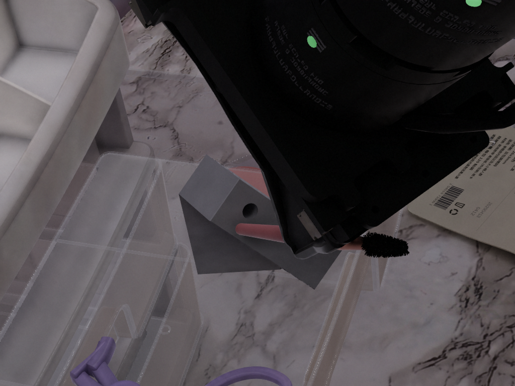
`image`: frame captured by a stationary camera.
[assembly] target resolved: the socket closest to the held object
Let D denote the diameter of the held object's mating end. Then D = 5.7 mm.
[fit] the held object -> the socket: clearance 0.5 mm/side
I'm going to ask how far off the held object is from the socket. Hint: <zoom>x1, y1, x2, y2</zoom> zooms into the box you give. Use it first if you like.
<zoom>200, 190, 300, 290</zoom>
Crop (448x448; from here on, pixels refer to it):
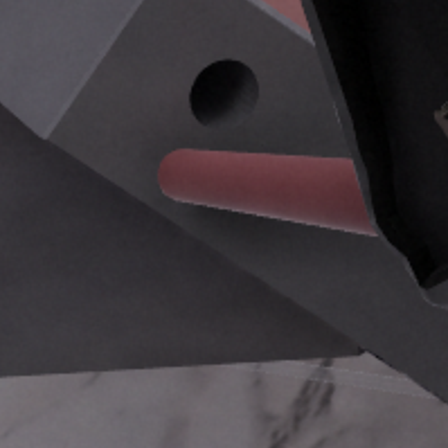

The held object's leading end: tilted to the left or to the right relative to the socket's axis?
left

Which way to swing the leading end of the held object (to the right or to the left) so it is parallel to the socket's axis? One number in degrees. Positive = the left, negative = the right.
-7

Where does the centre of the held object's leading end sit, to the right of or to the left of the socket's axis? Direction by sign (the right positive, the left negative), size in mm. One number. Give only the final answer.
-6

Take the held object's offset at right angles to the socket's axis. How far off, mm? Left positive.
6 mm

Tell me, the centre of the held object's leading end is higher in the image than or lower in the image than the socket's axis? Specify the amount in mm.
lower, 6 mm
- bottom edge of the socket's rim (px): (224, 130)
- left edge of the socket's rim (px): (189, 99)
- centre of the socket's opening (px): (224, 94)
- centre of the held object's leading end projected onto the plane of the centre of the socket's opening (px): (165, 164)
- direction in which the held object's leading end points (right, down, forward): [-0.46, -0.03, 0.89]
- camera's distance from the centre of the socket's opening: 51.0 cm
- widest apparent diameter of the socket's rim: 74 px
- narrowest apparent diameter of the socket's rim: 65 px

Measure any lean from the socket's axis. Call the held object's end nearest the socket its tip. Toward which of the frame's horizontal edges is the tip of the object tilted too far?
Toward the bottom edge
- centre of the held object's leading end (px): (177, 174)
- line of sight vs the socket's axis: 27°
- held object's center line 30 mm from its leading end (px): (334, 192)
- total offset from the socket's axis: 8 mm
